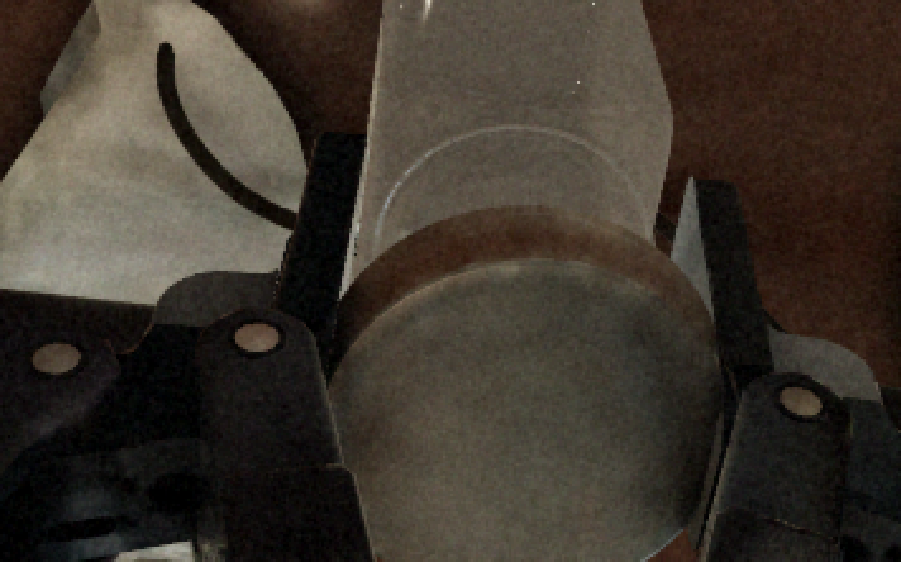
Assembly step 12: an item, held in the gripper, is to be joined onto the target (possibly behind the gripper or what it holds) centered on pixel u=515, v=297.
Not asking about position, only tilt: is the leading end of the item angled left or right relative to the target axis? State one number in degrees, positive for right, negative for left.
-0.4

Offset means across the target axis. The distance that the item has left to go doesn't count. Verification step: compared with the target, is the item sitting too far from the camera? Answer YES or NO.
NO

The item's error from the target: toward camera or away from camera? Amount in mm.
Toward camera, 8 mm.
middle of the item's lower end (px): [519, 381]
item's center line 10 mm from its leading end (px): [521, 436]
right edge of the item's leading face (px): [721, 373]
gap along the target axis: 30 mm
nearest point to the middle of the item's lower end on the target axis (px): [518, 438]
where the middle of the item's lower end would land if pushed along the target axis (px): [516, 245]
